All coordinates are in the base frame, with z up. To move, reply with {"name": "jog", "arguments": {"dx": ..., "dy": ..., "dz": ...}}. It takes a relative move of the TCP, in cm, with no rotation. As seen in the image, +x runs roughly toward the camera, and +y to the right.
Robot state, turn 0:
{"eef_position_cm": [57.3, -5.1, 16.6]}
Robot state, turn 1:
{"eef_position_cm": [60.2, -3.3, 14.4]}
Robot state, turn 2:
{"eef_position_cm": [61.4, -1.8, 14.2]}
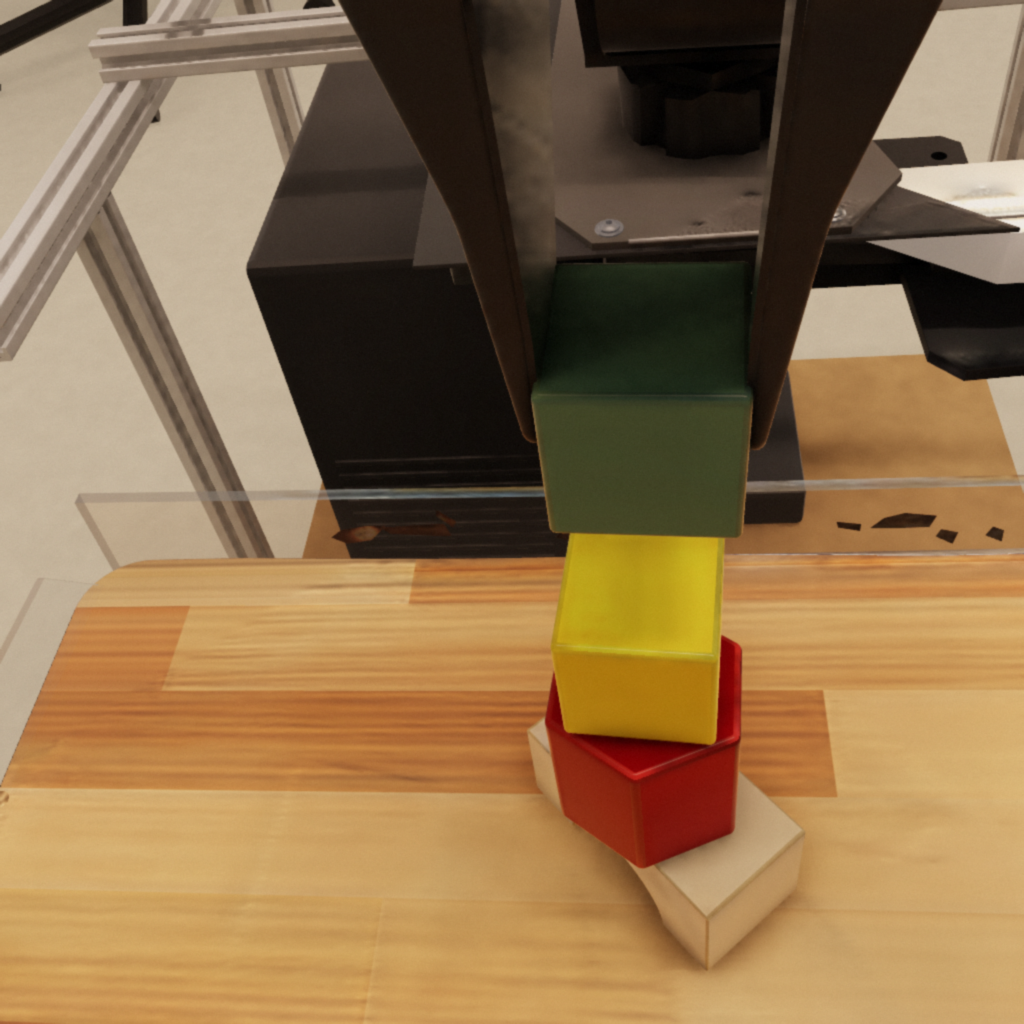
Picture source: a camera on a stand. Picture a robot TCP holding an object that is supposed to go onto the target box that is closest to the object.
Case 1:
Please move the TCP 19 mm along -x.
{"name": "jog", "arguments": {"dx": -1.9, "dy": 0.0, "dz": 0.0}}

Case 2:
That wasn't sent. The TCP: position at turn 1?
[60.2, -3.3, 14.4]

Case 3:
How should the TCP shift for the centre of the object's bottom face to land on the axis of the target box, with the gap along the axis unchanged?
{"name": "jog", "arguments": {"dx": 0.2, "dy": -0.3, "dz": 0.0}}
